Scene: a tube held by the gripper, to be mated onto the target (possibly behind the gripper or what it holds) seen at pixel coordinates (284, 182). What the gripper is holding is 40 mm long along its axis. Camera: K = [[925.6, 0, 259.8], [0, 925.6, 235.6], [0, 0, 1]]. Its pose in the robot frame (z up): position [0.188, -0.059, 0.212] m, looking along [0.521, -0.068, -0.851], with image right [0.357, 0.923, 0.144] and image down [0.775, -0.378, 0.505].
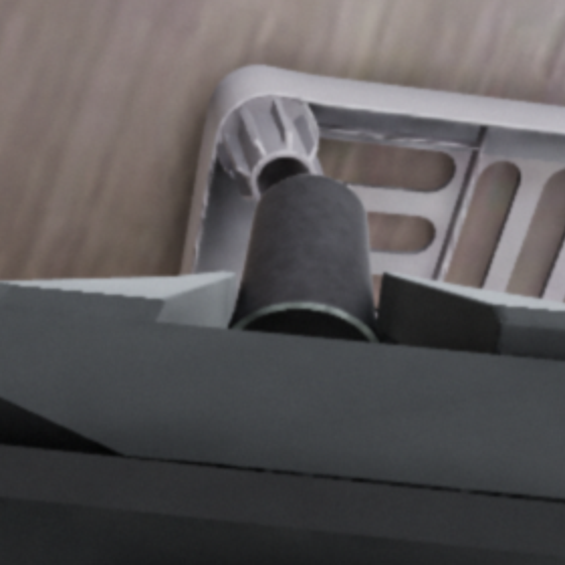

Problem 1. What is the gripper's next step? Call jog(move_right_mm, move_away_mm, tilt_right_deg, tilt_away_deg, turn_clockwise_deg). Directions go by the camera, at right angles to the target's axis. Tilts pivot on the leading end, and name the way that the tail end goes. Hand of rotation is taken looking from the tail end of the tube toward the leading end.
jog(-2.6, -3.4, 15, -4, 0)
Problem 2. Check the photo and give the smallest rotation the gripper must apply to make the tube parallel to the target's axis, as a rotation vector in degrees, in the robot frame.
[-15, -3, 0]
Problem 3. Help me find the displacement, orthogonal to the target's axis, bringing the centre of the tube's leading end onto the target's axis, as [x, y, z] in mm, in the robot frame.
[-3.5, -2.5, 0.0]
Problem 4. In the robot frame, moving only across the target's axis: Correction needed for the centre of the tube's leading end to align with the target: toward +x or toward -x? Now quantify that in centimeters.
0.35 cm -x
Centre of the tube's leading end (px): (310, 216)
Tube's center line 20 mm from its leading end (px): (306, 283)
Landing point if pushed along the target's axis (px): (300, 191)
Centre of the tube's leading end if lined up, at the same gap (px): (293, 207)
